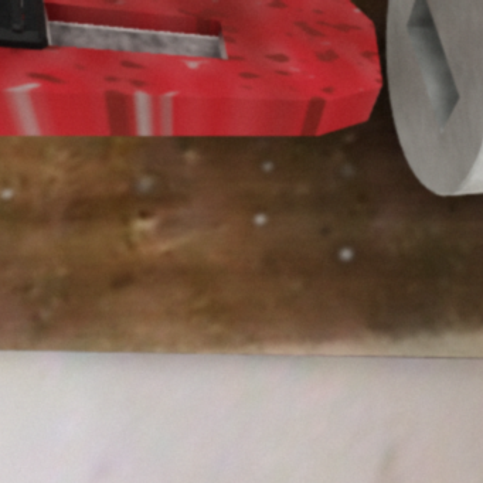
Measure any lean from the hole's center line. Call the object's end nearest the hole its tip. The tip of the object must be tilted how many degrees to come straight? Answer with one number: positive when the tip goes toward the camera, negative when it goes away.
+2°
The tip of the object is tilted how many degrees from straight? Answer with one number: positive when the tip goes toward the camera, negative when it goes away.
-2°
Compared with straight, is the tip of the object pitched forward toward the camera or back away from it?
The tip is pitched back away from the camera.
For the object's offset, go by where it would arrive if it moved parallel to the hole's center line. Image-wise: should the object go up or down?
Up
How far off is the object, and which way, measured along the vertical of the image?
0.8 mm toward the bottom
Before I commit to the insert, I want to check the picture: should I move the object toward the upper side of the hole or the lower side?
Move it toward the upper side in the picture.
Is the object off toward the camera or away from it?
away
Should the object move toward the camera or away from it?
toward
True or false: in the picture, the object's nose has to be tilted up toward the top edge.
True
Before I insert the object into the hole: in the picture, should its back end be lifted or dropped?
Dropped
